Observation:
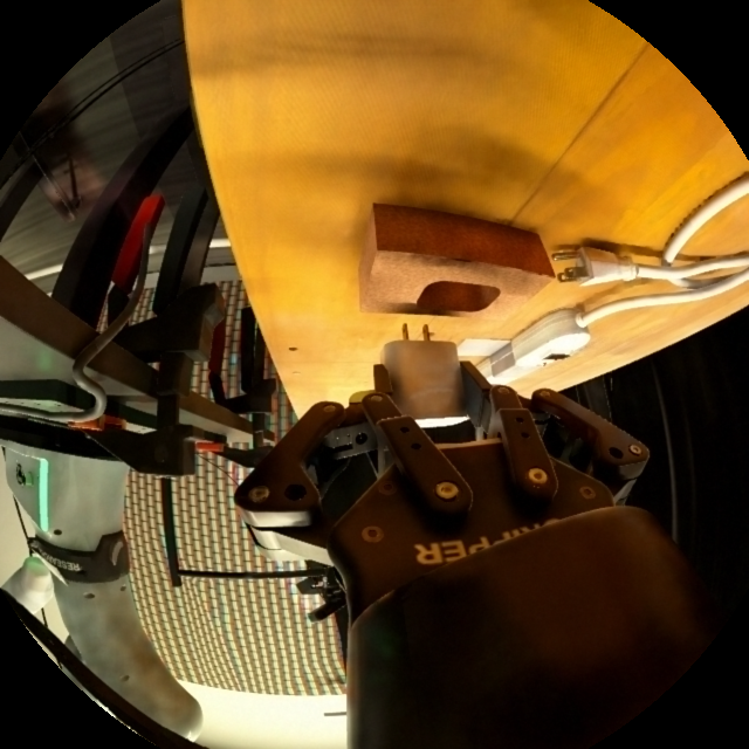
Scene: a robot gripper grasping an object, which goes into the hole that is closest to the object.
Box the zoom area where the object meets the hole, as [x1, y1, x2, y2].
[290, 240, 530, 480]
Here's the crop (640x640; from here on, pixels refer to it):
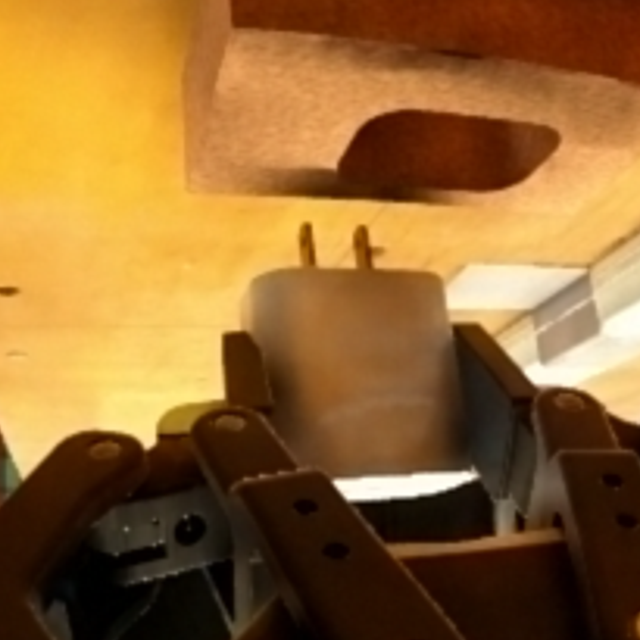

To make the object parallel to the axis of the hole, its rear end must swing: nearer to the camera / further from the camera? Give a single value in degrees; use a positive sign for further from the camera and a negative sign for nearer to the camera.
1

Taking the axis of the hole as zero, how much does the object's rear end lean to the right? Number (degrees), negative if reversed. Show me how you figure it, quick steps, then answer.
Leading end at (331, 226)
50 mm back along its center line: (359, 452)
If it were straight, that would be at (356, 454)
The difference has a component of 3.7 px to the right
At about 4.98 px/mm, that's 3.7 / 4.98 = 0.7 mm
Its rear end leans asin(0.7 / 50) = 1° that way, so its leading end points to the left
So: 1

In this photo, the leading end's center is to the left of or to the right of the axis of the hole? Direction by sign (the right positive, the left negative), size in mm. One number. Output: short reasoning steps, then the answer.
Leading end at (331, 226), hole at (450, 154)
Gap along the axis ≈ 3.4 mm
Pushed straight in, it lands at (330, 212)
Its miss has a component of 128.2 px to the left
Scale that way ≈ 4.77 px/mm
Offset = 128.2 / 4.77 = 26.9 mm
So: -26.9

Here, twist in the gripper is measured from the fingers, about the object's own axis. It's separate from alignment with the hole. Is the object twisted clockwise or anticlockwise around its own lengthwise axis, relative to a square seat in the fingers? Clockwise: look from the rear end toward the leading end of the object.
clockwise

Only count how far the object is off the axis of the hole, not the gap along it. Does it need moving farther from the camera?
No.

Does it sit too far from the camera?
Yes.

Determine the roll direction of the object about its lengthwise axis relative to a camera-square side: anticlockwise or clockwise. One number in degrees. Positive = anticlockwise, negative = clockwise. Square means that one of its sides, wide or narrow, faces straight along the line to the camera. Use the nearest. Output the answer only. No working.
-21

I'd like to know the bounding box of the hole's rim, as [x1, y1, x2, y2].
[336, 109, 559, 192]

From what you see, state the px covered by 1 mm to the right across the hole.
5.0

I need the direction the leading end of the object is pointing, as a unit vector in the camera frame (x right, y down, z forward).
[-0.07, -0.95, 0.30]
